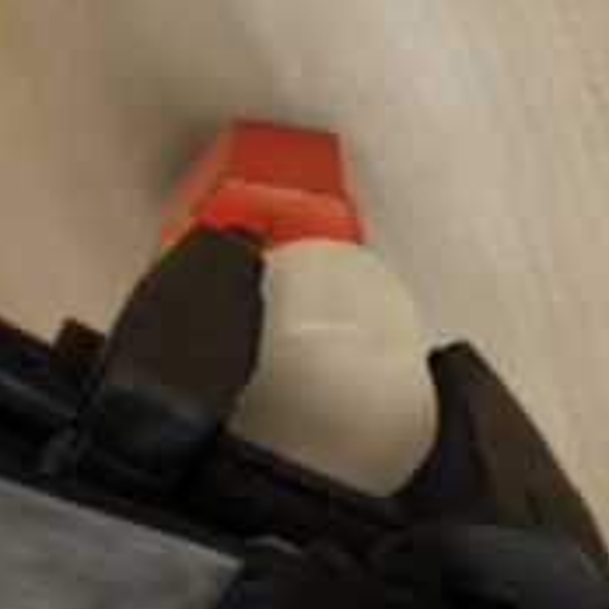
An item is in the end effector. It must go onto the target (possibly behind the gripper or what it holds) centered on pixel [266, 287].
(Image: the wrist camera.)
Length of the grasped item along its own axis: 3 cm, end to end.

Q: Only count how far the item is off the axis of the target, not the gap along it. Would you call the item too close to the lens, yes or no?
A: Yes
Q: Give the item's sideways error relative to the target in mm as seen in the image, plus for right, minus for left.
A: +8.5 mm
